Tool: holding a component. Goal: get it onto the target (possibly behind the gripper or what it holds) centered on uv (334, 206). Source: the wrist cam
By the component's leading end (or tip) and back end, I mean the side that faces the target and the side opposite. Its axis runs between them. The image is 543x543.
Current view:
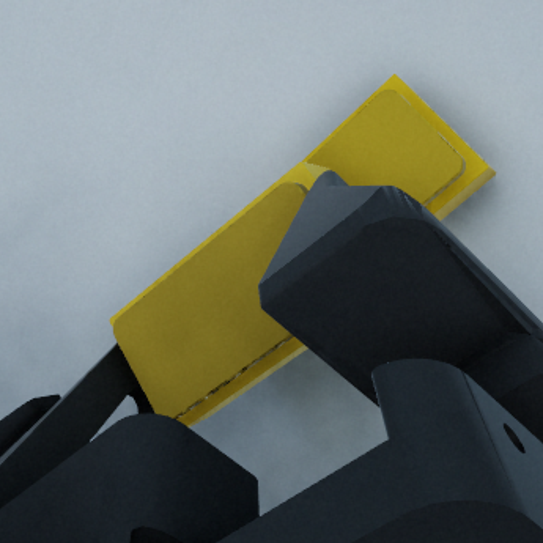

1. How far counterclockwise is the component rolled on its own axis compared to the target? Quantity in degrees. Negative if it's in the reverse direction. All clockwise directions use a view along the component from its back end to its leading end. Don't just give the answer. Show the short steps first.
Across its leading end, its midline runs from [233, 243] to [303, 351]
Matched to the target, that would run from [230, 246] to [307, 348]
So it's rolled about 4° clockwise
Final answer: -4
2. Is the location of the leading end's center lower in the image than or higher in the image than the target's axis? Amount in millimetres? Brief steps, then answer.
Leading end at [267, 295], target at [334, 206]
Gap along the axis ≈ 2.4 mm
Pushed straight on, it lands at [271, 294]
Its miss has a component of 83.6 px toward the bottom of the picture
Scale that way ≈ 4.07 px/mm
Offset = 83.6 / 4.07 = 20.5 mm
Final answer: 20.5 mm lower
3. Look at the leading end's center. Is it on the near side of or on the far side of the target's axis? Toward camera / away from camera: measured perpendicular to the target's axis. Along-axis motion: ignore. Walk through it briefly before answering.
Leading end at [267, 295], target at [334, 206]
Gap along the axis ≈ 2.4 mm
Pushed straight on, it lands at [271, 294]
Its miss has a component of 72.2 px to the far side
Scale that way ≈ 3.8 px/mm
Offset = 72.2 / 3.8 = 19.0 mm
Final answer: Far side
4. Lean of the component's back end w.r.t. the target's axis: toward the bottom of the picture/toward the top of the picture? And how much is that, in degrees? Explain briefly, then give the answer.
Leading end at [267, 295]
20 mm back along its center line: [231, 304]
If it were straight, that would be at [231, 303]
The difference has a component of 0.7 px toward the bottom of the picture
At about 4.58 px/mm, that's 0.7 / 4.58 = 0.2 mm
Its back end leans asin(0.2 / 20) = 1° that way, so its leading end points toward the top of the picture
Final answer: 1 deg down
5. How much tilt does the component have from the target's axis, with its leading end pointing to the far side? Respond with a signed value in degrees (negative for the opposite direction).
0
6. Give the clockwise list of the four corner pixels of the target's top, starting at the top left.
[220, 240], [388, 81], [471, 164], [283, 325]
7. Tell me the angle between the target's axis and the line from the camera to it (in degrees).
18
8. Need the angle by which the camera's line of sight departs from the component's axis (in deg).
24
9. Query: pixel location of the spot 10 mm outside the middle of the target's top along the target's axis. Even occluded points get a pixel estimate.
[321, 204]
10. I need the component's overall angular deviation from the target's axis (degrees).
1
